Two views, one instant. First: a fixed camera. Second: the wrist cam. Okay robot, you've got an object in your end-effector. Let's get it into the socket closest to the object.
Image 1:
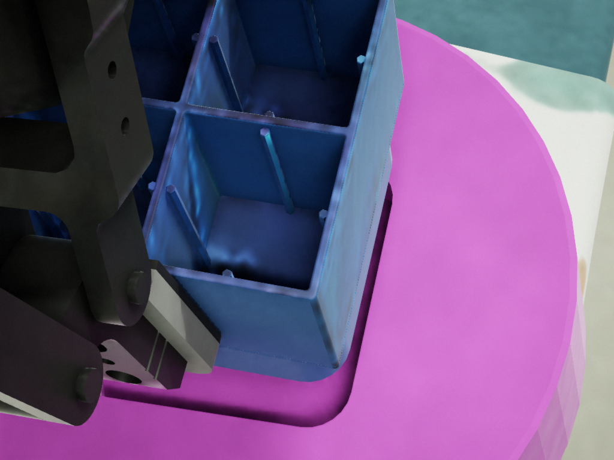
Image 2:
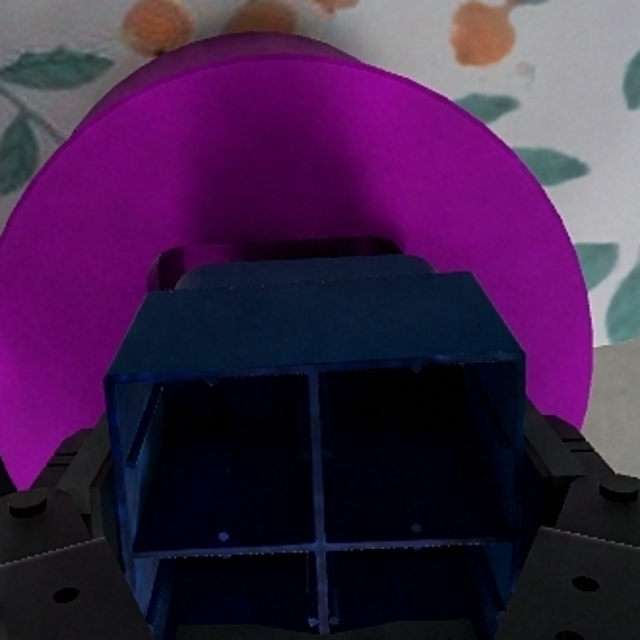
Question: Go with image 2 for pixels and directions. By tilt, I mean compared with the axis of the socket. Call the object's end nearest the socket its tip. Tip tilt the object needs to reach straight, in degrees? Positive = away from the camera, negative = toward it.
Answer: +6°

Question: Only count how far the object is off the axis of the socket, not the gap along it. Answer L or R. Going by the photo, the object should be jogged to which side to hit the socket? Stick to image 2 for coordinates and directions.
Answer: L

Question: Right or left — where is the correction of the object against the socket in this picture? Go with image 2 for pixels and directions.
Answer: Left

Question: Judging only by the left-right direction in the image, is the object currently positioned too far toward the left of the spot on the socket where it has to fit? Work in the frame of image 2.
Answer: No
